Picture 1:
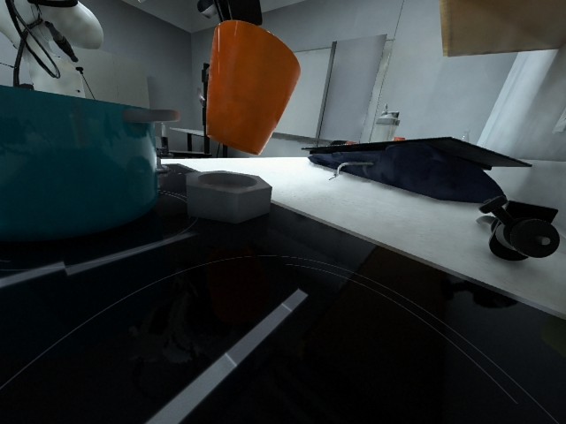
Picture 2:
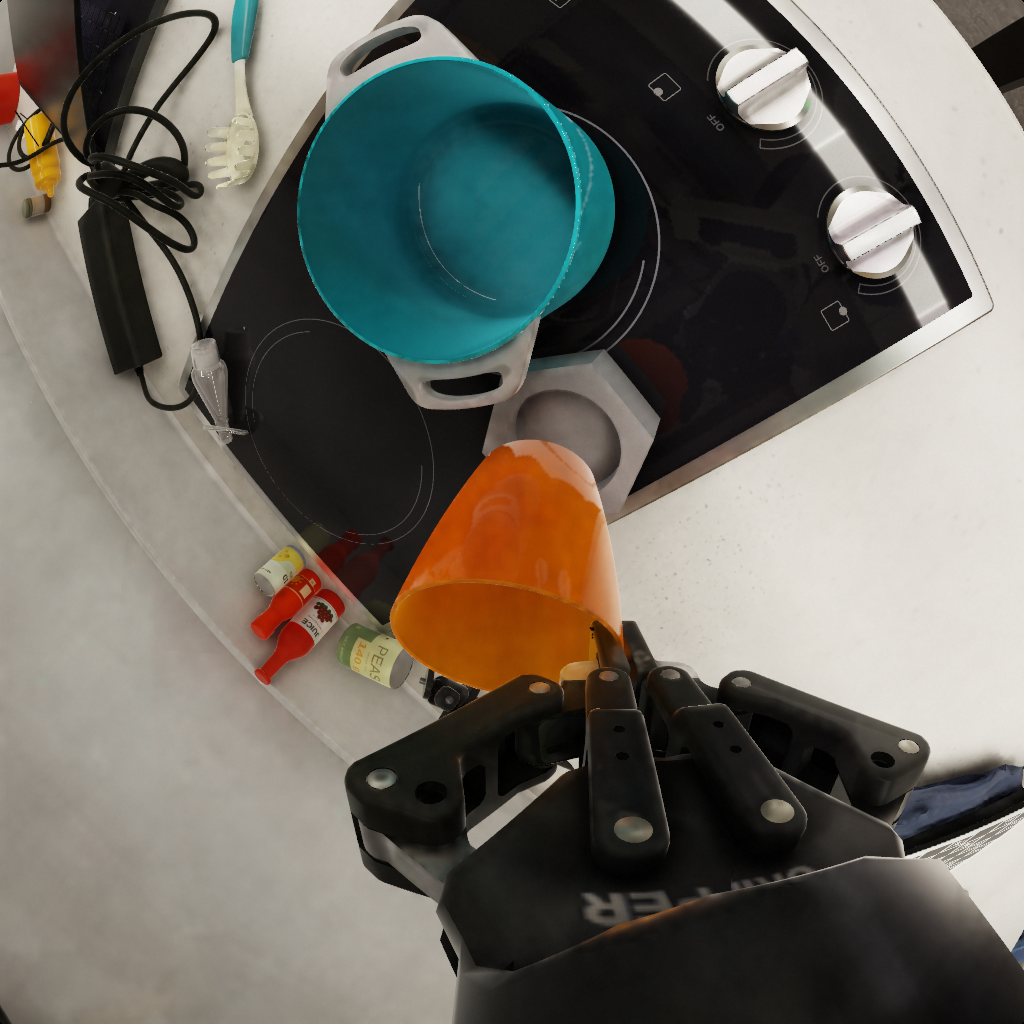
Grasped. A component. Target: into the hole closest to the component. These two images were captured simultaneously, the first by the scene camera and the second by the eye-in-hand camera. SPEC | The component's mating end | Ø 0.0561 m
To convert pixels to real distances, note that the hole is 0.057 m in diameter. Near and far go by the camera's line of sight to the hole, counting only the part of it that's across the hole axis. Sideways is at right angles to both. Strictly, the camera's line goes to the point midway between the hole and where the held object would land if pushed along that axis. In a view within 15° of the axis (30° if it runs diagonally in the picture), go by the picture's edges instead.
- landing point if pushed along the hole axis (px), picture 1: (232,180)
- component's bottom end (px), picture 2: (536,485)
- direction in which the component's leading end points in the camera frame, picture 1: [-0.31, 0.94, 0.13]
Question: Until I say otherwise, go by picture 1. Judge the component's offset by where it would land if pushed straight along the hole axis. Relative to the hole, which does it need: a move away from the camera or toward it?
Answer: away
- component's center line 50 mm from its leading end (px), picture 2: (517,579)
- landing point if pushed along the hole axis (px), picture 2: (559,452)
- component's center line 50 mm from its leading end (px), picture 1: (249,91)
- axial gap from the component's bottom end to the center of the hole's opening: 33 mm
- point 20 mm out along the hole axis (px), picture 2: (548,464)
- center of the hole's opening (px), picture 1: (228,179)
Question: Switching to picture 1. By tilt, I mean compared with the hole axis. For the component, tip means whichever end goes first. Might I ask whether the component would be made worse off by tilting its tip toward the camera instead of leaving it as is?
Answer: Yes
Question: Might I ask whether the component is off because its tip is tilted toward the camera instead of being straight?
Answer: Yes
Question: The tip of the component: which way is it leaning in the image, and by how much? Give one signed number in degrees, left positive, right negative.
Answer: 14°
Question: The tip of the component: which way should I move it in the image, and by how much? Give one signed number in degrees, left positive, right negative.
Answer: -14°
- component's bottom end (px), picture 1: (233,145)
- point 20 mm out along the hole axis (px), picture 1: (229,159)
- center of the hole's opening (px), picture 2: (562,446)
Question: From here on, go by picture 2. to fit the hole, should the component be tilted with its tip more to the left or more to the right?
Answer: right
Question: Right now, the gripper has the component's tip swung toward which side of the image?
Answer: Left
